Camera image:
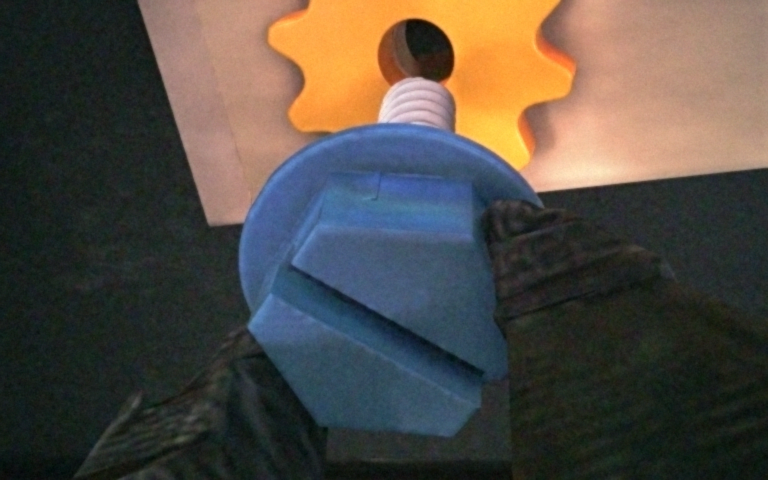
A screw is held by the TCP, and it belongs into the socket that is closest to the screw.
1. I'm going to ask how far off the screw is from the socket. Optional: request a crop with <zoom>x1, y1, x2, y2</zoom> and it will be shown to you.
<zoom>240, 0, 620, 380</zoom>
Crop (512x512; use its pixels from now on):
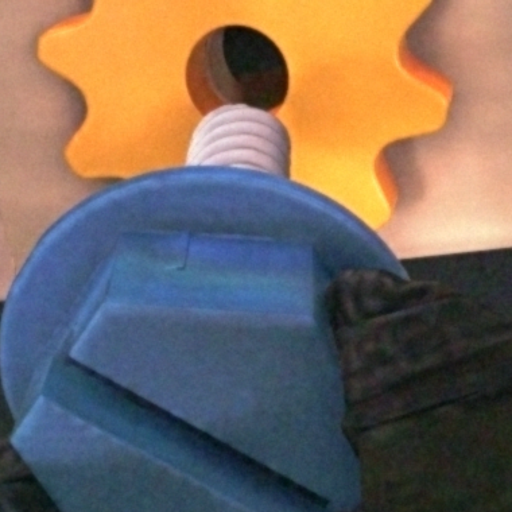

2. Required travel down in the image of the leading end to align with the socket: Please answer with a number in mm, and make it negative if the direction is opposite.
-3.8

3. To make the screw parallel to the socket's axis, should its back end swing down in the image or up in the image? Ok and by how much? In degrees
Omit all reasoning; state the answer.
Up, 4.3 deg

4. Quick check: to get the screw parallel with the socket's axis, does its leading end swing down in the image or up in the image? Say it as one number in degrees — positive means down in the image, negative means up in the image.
+4.3

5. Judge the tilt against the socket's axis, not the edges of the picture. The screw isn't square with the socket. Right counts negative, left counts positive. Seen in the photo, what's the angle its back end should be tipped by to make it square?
9.9°

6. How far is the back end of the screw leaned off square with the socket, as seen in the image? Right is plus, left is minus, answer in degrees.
9.9°

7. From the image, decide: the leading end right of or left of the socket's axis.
Right

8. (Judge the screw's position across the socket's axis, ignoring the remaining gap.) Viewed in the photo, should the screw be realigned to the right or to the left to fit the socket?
Left
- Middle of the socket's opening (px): x=236, y=79
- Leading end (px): x=235, y=150
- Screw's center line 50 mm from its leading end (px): x=204, y=389
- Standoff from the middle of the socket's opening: 17.4 mm
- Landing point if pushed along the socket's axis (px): x=265, y=110
